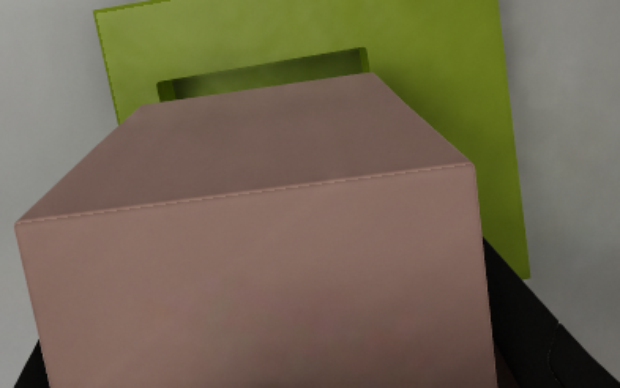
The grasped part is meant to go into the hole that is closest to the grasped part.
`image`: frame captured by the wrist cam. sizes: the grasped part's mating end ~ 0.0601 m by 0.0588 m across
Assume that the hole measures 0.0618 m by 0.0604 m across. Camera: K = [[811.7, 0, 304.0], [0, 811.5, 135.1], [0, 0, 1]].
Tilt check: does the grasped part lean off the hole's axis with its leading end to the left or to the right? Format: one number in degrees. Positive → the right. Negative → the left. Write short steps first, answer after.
Leading end at x=274, y=198
50 mm back along its center line: x=275, y=264
If it were straight, that would be at x=271, y=270
The difference has a component of 4.1 px to the right
At about 5.04 px/mm, that's 4.1 / 5.04 = 0.8 mm
Its rear end leans asin(0.8 / 50) = 1° that way, so its leading end points to the left
=> -1

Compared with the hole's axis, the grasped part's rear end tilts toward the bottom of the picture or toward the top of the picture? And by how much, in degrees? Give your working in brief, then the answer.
Leading end at x=274, y=198
50 mm back along its center line: x=275, y=264
If it were straight, that would be at x=271, y=270
The difference has a component of 6.0 px toward the top of the picture
At about 4.75 px/mm, that's 6.0 / 4.75 = 1.3 mm
Its rear end leans asin(1.3 / 50) = 1° that way, so its leading end points toward the bottom of the picture
=> 1 degree up

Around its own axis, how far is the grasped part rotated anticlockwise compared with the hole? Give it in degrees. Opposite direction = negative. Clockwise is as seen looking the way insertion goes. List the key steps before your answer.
Across its leading end, its midline runs from x=159, y=215 to x=388, y=182
Matched to the hole, that would run from x=159, y=219 to x=388, y=178
So it's rolled about 2° clockwise
=> -2

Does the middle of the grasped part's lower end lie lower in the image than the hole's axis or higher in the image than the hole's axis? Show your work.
Leading end at x=274, y=198, hole at x=279, y=164
Gap along the axis ≈ 30.8 mm
Pushed straight in, it lands at x=275, y=169
Its miss has a component of 4.9 px toward the bottom of the picture
Scale that way ≈ 3.28 px/mm
Offset = 4.9 / 3.28 = 1.5 mm
=> lower

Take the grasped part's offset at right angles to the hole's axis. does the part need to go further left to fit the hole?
no

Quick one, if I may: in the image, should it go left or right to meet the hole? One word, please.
right
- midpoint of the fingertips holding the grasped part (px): x=260, y=241
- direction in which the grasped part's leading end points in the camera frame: [-0.04, -0.18, 0.98]
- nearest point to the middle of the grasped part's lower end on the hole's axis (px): x=279, y=193
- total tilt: 2 degrees
